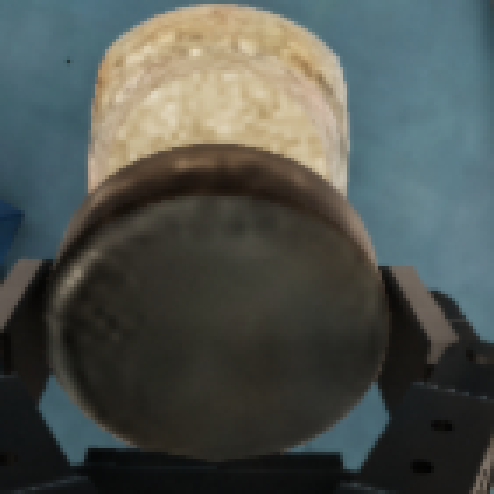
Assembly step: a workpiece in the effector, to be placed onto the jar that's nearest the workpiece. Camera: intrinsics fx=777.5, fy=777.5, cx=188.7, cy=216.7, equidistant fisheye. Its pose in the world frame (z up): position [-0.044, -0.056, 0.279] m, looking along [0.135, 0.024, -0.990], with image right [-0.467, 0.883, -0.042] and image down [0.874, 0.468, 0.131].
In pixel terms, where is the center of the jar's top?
(217, 183)
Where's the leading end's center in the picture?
(215, 288)
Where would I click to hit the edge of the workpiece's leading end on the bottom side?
(215, 404)
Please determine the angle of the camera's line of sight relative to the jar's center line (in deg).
5°
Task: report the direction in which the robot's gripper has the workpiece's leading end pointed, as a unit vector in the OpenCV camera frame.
[0.04, -0.50, 0.86]
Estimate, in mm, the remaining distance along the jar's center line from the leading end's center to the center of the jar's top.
Hard to tell from nearly end-on: probably 28 to 48 mm. A side view would help.
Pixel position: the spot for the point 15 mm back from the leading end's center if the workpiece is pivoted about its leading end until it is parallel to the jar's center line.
(215, 306)
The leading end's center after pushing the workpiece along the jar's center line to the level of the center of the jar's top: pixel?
(217, 259)
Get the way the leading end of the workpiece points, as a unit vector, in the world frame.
[-0.34, -0.18, -0.92]
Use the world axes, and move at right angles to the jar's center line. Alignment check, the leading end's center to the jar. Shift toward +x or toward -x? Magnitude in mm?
-x, 16.5 mm
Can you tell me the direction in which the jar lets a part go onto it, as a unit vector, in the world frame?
[0.00, 0.00, -1.00]
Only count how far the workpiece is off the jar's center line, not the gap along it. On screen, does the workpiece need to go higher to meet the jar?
Yes
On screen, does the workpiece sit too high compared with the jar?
No
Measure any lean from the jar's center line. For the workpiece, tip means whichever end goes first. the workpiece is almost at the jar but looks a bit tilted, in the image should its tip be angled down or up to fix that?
its tip should be angled down.
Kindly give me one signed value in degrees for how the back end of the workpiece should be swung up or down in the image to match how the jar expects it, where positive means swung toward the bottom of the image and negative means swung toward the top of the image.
-23°
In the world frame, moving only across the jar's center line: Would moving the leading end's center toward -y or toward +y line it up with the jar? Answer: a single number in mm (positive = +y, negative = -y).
-8.7
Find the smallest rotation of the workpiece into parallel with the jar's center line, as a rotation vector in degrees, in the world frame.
[11, -20, 0]
